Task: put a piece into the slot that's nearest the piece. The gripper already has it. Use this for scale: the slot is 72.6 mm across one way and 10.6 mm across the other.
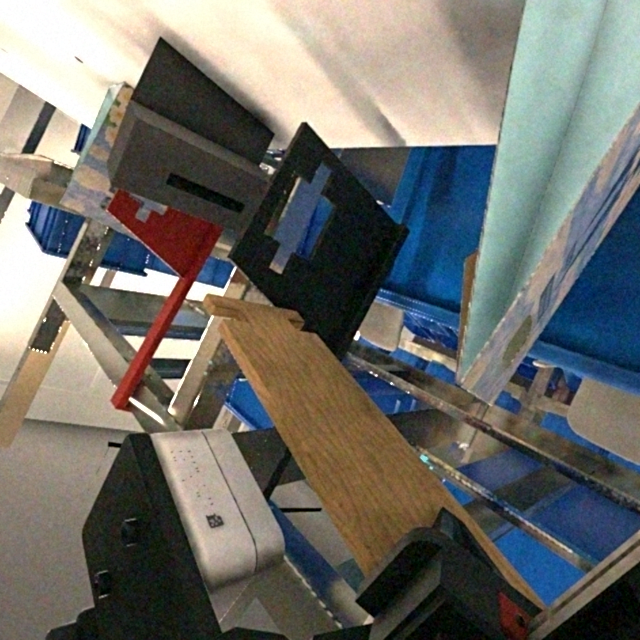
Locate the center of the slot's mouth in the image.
[208, 194]
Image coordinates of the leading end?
[252, 306]
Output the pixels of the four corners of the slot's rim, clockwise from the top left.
[170, 172], [245, 204], [240, 214], [165, 183]
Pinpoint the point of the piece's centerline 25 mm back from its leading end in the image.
[270, 330]
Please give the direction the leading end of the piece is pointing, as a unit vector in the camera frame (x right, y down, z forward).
[-0.52, -0.58, 0.63]
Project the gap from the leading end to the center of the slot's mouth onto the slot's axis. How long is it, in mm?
156 mm
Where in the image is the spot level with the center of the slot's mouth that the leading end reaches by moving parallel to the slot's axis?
[198, 196]
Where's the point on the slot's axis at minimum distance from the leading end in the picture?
[265, 303]
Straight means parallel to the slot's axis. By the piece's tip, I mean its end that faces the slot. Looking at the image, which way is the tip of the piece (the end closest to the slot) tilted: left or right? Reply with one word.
left
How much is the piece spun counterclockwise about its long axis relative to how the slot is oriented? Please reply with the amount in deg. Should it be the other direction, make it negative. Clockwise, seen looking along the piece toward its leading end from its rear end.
0
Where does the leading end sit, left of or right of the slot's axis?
left
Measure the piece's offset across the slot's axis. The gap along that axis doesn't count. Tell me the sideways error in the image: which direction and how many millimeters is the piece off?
Left, 8 mm
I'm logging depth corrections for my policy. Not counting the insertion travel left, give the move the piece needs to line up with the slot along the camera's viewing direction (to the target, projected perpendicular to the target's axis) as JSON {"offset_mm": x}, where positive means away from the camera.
{"offset_mm": 2}
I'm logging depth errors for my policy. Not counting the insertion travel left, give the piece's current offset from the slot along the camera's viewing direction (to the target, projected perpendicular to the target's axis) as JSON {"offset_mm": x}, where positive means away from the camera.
{"offset_mm": -2}
